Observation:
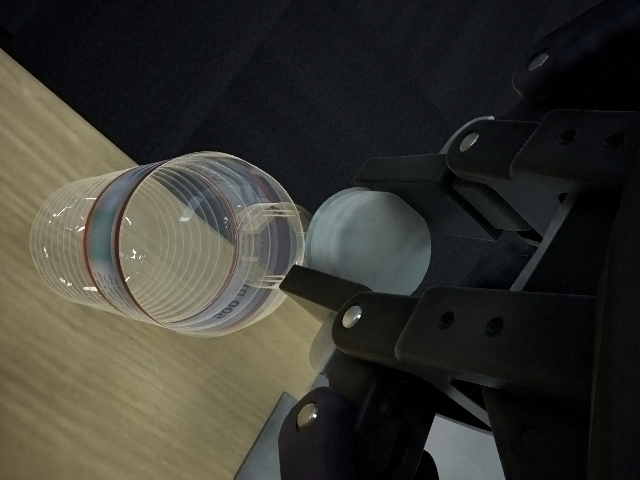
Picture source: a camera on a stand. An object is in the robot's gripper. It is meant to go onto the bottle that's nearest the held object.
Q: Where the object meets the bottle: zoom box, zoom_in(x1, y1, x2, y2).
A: zoom_in(150, 120, 420, 390)
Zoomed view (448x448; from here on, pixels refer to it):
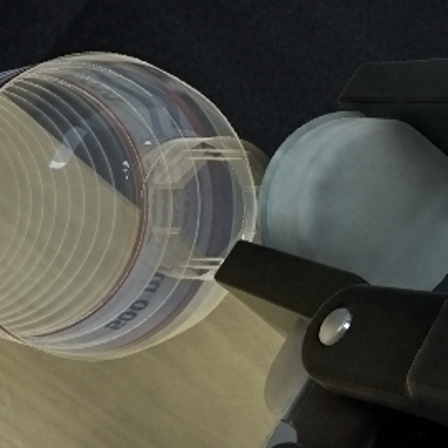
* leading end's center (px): (347,210)
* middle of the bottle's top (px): (228,209)
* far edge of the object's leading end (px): (431,213)
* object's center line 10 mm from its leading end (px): (379,215)
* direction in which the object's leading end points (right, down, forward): [-0.40, -0.06, 0.91]
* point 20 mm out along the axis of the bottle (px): (297,210)
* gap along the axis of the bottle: 33.2 mm
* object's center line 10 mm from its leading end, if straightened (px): (392,211)
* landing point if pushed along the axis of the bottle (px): (225,207)
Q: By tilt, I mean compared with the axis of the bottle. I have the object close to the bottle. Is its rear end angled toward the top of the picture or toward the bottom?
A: Bottom
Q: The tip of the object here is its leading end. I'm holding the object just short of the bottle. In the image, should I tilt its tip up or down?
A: Down
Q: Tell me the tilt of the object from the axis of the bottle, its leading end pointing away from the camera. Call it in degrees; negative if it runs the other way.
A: 12.0
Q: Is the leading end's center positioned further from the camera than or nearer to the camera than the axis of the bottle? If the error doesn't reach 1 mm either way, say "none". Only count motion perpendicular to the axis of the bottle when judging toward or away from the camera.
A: none
